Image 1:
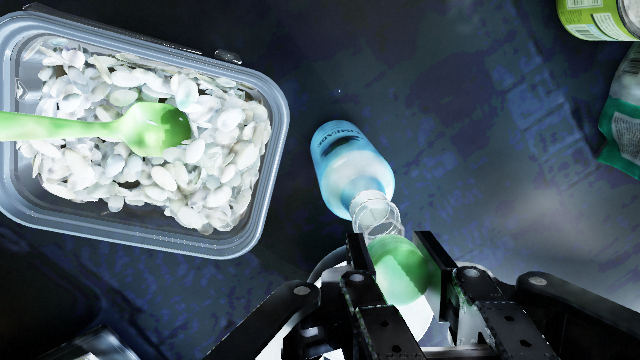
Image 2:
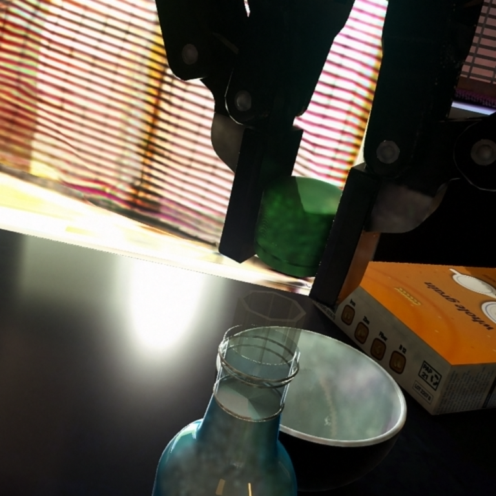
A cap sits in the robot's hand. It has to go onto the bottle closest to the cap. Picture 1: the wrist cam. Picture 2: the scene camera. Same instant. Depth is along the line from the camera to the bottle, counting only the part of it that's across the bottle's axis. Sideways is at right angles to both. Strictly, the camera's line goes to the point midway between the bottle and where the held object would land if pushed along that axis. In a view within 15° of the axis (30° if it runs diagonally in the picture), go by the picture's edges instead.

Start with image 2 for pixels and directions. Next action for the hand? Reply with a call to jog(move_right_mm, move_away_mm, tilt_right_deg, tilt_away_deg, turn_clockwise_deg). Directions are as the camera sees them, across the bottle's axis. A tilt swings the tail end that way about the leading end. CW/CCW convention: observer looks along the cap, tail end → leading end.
jog(-2.8, -0.3, 1, 13, 0)
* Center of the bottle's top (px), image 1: [384, 237]
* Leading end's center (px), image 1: [389, 261]
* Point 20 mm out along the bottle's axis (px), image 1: [396, 261]
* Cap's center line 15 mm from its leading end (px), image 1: [397, 275]
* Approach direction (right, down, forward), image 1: [-0.10, -0.36, 0.93]
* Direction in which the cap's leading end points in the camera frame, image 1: [-0.02, -0.15, 0.99]
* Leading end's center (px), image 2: [295, 251]
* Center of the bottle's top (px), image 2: [272, 305]
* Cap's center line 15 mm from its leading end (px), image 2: [307, 206]
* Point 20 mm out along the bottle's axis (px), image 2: [288, 243]
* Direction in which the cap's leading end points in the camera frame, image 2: [-0.16, 0.84, 0.53]
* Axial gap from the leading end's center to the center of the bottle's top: 18 mm
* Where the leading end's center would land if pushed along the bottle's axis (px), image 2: [281, 307]
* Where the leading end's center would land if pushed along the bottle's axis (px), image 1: [379, 240]
